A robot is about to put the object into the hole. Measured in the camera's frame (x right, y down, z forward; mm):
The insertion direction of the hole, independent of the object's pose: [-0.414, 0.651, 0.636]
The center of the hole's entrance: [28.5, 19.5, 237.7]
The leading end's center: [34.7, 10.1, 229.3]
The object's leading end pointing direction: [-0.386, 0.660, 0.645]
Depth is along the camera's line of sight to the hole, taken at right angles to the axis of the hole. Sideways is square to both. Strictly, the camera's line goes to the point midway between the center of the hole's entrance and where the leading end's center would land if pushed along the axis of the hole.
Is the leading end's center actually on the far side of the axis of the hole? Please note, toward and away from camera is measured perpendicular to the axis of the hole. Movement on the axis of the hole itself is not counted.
Yes
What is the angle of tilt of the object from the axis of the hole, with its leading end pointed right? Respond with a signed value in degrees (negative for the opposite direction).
1
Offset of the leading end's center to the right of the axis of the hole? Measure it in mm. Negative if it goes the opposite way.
0.1
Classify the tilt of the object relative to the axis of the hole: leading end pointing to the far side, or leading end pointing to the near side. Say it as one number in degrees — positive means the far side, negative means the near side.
1
